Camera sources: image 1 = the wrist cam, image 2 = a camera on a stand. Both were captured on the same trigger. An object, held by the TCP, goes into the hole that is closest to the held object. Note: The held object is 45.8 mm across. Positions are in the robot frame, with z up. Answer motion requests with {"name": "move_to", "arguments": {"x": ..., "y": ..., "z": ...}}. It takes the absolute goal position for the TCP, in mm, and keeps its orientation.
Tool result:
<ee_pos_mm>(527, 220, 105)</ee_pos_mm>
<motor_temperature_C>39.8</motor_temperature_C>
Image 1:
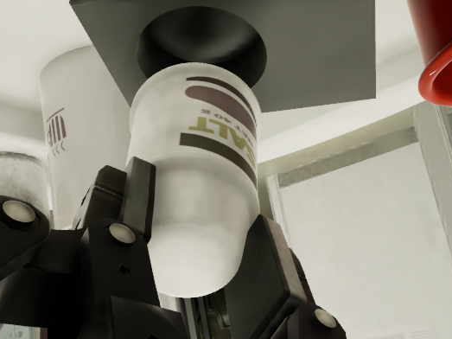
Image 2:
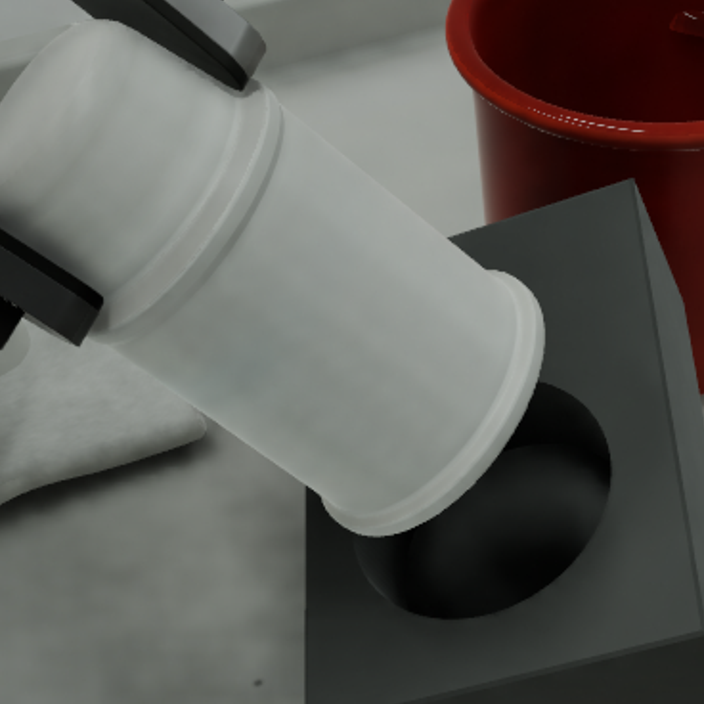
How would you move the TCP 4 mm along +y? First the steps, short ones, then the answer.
Now at (527, 220, 105)
Move by (0, 4, 0)
x: 527 + 0 = 527
y: 220 + 4 = 224
z: 105 + 0 = 105
So: {"name": "move_to", "arguments": {"x": 527, "y": 224, "z": 105}}
